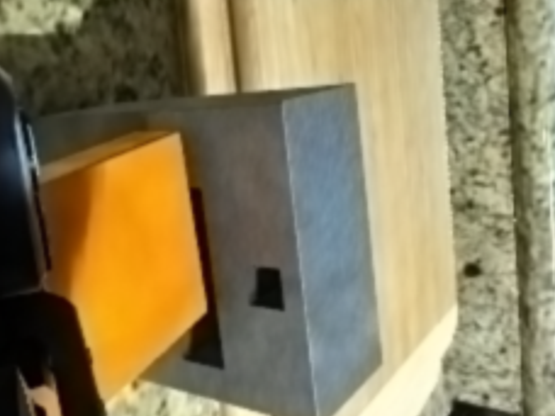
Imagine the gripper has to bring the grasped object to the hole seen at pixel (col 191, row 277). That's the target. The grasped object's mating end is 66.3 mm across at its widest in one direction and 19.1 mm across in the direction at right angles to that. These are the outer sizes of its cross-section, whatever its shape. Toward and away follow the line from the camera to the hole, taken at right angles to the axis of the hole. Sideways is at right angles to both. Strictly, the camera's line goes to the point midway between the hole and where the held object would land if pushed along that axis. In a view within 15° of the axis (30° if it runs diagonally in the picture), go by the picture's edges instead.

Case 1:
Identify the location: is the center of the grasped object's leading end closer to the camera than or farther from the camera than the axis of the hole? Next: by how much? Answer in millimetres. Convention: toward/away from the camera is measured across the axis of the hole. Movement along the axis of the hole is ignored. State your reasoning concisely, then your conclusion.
Leading end at (172, 222), hole at (191, 277)
Gap along the axis ≈ 8.5 mm
Pushed straight in, it lands at (188, 215)
Its miss has a component of 22.7 px closer to the camera
Scale that way ≈ 1.99 px/mm
Offset = 22.7 / 1.99 = 11.4 mm
Answer: 11.4 mm closer

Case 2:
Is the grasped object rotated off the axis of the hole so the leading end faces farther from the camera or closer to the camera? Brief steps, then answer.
If it were straight, the grasped object would be seen about 45° from end-on
It's seen about 40° from end-on
Its tail end leans 45 - 40 = 5° closer to the camera, so its leading end points farther from the camera
Answer: farther

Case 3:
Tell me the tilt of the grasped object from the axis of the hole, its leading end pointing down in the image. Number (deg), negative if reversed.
-7

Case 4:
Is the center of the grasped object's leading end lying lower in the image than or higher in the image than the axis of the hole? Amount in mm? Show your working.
Leading end at (172, 222), hole at (191, 277)
Gap along the axis ≈ 8.5 mm
Pushed straight in, it lands at (188, 215)
Its miss has a component of 57.4 px up in the image
Scale that way ≈ 2.79 px/mm
Offset = 57.4 / 2.79 = 20.6 mm
Answer: 20.6 mm higher

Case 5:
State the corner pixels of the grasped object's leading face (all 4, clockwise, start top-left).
(135, 131), (181, 130), (208, 310), (164, 304)

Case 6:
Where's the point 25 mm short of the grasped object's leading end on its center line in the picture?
(129, 249)

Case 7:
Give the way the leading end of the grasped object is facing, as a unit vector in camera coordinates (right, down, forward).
[0.49, -0.25, 0.83]

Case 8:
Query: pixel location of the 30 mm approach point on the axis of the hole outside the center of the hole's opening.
(133, 307)
